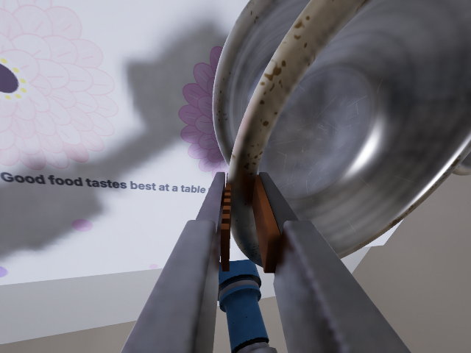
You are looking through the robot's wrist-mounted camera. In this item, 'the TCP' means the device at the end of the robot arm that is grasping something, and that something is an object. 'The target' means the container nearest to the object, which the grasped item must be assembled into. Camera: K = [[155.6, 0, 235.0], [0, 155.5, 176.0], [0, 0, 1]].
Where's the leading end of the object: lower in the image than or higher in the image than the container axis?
lower
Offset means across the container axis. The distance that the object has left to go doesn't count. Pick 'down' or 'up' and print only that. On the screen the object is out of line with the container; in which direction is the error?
down
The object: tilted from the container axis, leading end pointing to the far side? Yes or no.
no
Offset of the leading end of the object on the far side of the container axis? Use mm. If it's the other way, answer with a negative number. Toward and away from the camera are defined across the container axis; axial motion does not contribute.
-2
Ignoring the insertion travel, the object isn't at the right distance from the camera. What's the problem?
It's too close to the camera.
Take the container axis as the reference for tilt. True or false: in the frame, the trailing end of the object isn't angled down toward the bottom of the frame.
False
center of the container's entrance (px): (319, 112)
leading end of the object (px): (316, 144)
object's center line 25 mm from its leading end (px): (341, 155)
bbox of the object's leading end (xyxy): [261, 73, 366, 194]
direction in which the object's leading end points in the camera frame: [-0.31, -0.49, 0.81]
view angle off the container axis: 39°
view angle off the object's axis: 49°
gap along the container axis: 15 mm
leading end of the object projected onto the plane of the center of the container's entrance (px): (305, 140)
